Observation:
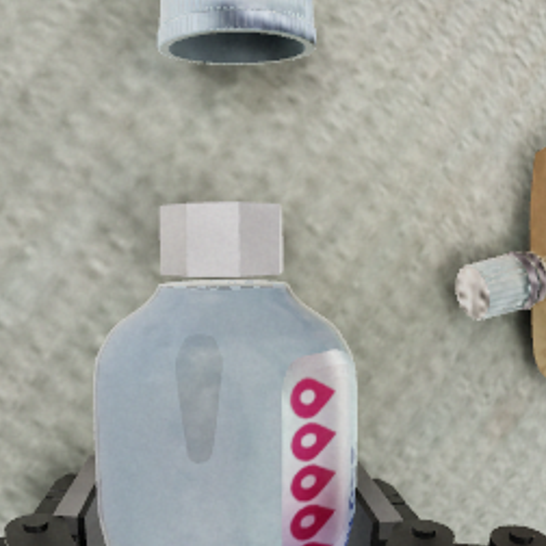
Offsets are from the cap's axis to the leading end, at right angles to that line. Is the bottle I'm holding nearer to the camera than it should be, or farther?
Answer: It's farther than it should be.
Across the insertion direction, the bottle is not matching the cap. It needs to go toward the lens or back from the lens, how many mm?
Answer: Toward the lens, 4.0 mm.
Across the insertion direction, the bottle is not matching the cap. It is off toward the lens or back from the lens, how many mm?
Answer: Back from the lens, 4.0 mm.
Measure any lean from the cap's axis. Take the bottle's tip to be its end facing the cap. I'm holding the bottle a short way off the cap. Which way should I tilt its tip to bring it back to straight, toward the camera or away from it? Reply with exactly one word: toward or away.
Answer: toward
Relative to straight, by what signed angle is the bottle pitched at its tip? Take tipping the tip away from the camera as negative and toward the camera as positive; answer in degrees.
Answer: -3°
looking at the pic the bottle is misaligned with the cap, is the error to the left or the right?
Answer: to the left
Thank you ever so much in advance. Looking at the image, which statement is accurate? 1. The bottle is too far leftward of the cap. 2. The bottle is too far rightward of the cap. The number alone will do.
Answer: 1
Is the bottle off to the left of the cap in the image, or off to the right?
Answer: It's off to the left.
